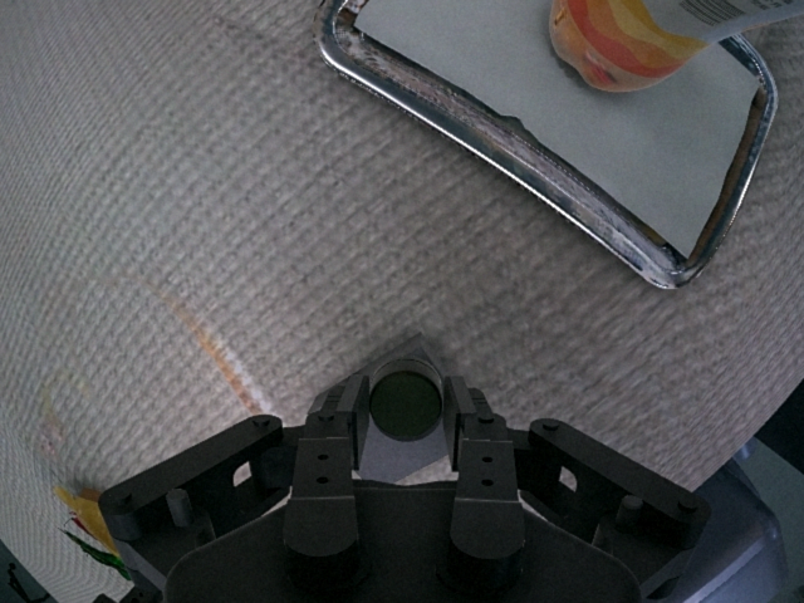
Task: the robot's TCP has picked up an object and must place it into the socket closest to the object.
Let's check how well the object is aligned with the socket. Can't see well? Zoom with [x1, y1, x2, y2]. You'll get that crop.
[330, 270, 550, 490]
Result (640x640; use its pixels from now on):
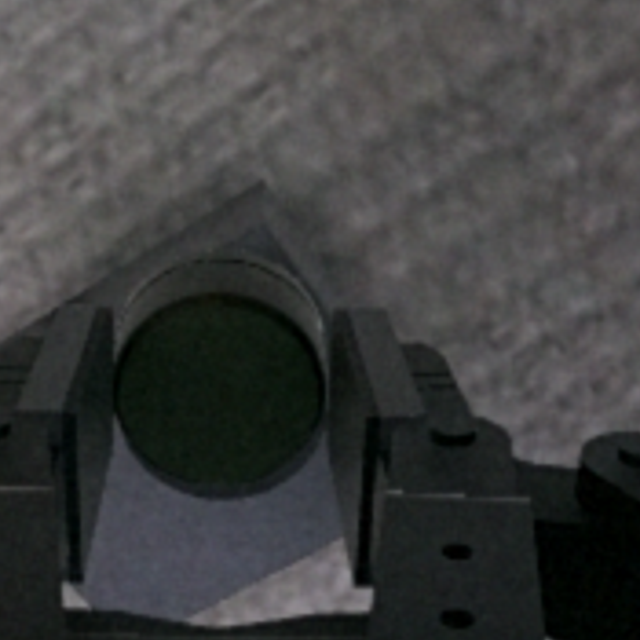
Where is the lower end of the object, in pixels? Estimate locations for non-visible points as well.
(220, 345)
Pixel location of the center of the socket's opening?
(221, 412)
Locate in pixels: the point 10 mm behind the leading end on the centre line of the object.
(219, 373)
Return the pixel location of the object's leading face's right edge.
(324, 349)
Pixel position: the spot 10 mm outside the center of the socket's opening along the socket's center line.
(220, 439)
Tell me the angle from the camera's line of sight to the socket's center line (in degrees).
27
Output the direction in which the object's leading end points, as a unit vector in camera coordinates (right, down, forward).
[0.02, -0.20, 0.98]
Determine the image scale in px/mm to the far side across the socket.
5.1
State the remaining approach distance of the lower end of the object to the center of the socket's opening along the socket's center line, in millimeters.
15.8 mm
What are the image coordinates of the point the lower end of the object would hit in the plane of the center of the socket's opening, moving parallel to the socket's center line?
(222, 306)
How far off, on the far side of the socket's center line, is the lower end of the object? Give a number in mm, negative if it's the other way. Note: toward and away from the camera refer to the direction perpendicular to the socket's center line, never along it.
-19.6
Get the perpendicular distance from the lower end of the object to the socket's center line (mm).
19.6
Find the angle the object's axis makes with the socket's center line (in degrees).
0
